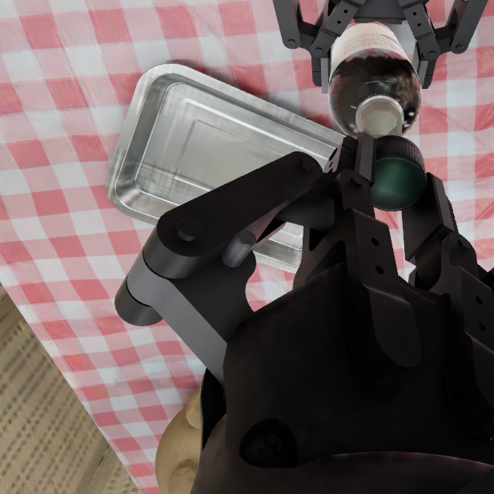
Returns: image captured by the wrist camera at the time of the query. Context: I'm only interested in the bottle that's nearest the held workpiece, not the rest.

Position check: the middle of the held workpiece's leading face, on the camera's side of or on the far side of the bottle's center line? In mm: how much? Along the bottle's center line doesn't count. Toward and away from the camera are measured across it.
2 mm to the camera's side
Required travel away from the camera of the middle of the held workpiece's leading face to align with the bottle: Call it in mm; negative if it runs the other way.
2
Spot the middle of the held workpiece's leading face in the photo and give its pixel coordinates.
(391, 163)
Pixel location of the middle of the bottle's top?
(381, 128)
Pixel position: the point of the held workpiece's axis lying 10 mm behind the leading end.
(391, 175)
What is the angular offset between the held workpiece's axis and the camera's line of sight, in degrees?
31.0
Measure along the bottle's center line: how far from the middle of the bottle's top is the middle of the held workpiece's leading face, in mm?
44 mm
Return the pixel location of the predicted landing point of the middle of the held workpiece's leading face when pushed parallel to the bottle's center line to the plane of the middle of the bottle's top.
(382, 125)
